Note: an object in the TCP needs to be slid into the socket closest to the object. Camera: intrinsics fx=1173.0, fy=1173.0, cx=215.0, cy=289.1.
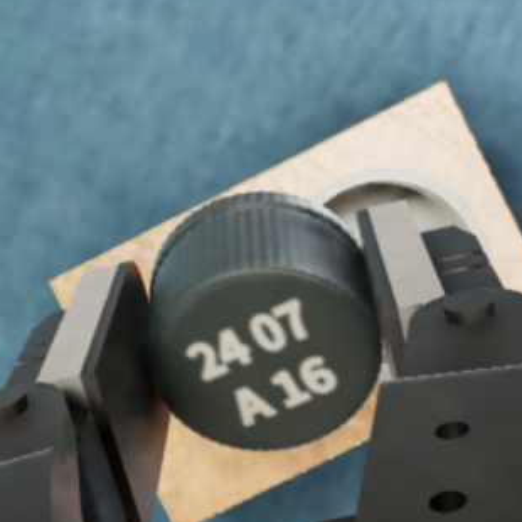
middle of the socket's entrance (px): (385, 276)
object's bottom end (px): (260, 288)
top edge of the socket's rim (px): (386, 180)
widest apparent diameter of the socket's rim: 192 px
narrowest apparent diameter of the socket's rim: 189 px
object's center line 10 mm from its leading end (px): (263, 328)
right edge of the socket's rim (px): (481, 276)
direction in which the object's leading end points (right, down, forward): [0.00, -0.53, 0.85]
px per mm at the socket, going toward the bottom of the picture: 5.7
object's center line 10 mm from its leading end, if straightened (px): (261, 292)
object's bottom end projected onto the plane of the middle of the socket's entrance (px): (259, 277)
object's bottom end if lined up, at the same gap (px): (417, 287)

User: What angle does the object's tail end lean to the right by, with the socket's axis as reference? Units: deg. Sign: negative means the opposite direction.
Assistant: 2

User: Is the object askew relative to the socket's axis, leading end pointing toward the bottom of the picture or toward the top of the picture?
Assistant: up

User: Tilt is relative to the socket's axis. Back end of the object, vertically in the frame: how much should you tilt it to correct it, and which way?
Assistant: 29°, up
